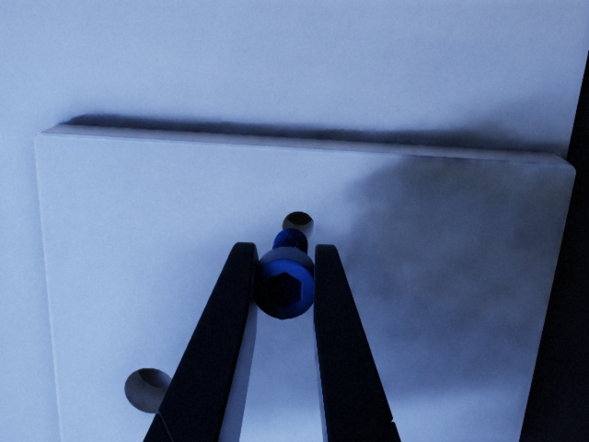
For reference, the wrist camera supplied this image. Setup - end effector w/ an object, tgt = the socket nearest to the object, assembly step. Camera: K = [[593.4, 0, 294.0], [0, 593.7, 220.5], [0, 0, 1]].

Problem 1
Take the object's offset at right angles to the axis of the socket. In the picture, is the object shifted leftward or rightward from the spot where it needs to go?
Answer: It's shifted leftward.

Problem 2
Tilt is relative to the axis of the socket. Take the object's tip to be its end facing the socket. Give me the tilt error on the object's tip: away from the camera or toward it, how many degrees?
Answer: Away from the camera, 2.7°

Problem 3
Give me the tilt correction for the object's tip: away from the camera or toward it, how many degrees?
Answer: Toward the camera, 2.7°

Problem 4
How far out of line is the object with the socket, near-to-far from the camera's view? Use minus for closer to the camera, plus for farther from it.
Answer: -5.5 mm

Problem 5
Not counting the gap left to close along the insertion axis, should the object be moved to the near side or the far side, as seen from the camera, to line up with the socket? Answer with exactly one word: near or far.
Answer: far
